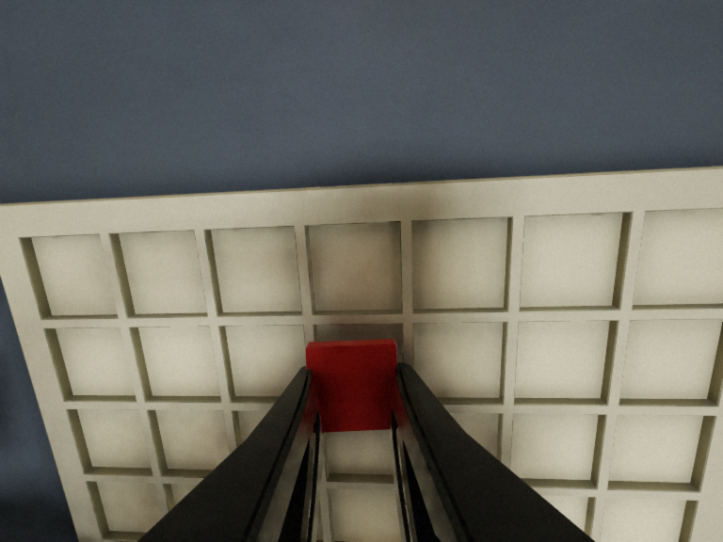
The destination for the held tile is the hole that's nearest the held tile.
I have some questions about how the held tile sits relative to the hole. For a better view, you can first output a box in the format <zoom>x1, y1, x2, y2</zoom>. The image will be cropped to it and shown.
<zoom>240, 260, 440, 460</zoom>
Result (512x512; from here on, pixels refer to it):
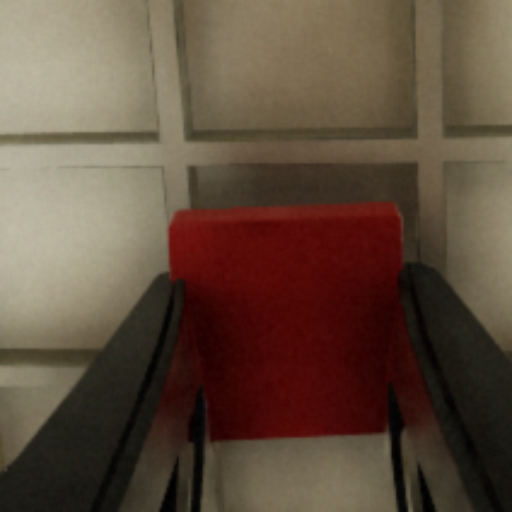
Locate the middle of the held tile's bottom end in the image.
[288, 311]
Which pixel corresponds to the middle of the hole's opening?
[306, 269]
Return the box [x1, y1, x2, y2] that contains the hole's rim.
[188, 163, 421, 368]
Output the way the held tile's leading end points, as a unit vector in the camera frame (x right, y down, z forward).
[-0.03, -0.12, 0.99]
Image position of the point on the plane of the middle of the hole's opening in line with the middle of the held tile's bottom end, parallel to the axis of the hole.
[293, 287]
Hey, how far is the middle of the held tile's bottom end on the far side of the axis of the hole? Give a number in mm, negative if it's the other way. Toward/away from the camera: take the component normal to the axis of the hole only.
2.8
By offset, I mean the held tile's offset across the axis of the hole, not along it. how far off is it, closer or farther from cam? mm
farther, 2.8 mm
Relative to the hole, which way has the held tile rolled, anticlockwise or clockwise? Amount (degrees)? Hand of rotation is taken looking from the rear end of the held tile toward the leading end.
Clockwise, 1°
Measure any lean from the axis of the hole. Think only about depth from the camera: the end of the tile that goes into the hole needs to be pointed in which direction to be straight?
Toward the camera
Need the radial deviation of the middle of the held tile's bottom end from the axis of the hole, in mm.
3.0 mm
